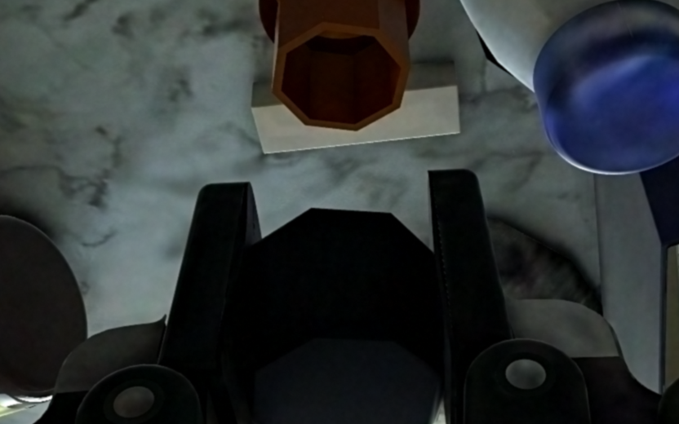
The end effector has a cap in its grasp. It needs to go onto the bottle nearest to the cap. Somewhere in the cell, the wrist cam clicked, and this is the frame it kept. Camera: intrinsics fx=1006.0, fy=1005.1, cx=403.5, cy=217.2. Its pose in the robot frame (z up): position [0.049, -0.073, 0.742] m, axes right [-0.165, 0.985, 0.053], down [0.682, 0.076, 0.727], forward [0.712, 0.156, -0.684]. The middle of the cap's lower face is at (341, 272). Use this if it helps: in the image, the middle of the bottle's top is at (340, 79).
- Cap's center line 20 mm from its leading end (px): (344, 388)
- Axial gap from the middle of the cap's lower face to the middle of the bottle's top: 34 mm
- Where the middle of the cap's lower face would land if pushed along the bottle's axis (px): (339, 111)
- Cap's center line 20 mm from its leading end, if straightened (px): (343, 396)
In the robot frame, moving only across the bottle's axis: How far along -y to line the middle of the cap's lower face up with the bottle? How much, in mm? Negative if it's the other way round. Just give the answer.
+1
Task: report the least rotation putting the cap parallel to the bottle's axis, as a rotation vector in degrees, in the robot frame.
[0, 4, 0]
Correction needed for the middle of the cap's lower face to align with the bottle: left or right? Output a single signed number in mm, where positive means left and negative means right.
0
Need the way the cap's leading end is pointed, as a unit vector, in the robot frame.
[0.08, 0.00, -1.00]
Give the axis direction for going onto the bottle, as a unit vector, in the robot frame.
[0.00, 0.00, -1.00]
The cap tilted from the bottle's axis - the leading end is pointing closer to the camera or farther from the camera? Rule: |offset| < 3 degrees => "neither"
Farther
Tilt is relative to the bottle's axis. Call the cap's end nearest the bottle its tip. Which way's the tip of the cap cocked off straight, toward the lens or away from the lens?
Away
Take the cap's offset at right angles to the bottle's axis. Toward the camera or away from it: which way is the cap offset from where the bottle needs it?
Away
